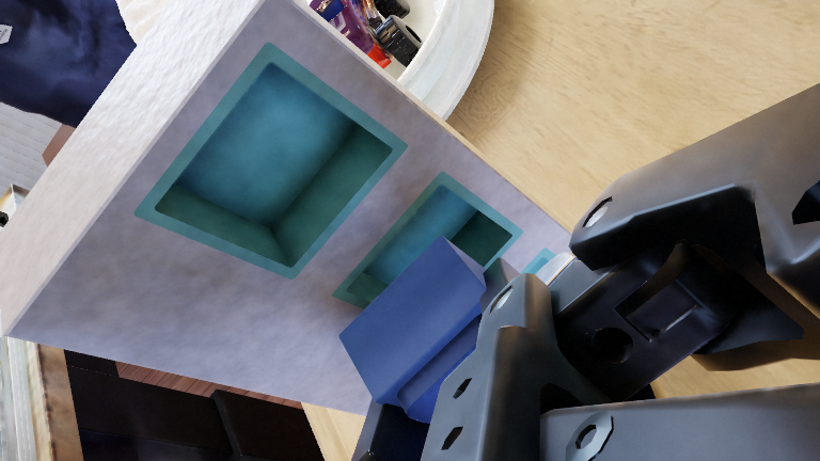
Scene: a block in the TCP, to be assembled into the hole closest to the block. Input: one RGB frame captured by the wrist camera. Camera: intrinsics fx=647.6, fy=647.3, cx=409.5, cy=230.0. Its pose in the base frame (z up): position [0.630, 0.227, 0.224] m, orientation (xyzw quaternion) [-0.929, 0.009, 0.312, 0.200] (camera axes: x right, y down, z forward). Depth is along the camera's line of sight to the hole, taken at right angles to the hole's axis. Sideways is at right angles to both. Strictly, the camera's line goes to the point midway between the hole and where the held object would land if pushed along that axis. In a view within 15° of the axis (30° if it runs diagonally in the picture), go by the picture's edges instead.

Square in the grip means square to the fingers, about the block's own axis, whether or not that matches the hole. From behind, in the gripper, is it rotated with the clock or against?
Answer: with
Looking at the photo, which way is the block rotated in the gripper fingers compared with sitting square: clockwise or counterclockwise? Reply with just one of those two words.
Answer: clockwise
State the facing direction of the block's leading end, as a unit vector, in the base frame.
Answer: [-0.67, 0.74, 0.01]
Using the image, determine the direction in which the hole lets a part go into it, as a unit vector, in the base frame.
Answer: [-0.68, 0.74, 0.00]
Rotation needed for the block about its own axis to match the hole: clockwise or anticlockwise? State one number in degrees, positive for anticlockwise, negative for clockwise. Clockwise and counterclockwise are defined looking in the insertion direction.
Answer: 4
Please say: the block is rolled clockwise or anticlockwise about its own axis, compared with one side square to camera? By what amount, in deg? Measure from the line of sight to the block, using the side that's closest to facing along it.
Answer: 14° anticlockwise
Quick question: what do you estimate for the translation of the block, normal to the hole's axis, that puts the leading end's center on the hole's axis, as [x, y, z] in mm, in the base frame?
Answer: [5.6, 5.1, -3.0]
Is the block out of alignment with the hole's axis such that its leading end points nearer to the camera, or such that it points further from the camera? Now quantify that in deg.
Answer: 1° nearer
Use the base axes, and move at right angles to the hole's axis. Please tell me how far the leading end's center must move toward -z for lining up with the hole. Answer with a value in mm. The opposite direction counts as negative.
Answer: 3.0
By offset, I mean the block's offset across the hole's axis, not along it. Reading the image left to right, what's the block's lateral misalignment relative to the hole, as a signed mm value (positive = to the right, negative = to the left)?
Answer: -8.1 mm
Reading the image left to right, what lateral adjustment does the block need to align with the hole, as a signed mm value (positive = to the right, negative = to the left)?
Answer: +8.1 mm
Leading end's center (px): (426, 308)
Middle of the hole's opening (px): (433, 261)
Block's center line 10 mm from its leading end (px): (448, 338)
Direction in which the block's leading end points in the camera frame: [-0.46, -0.59, 0.66]
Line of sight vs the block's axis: 55°
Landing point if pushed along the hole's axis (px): (405, 279)
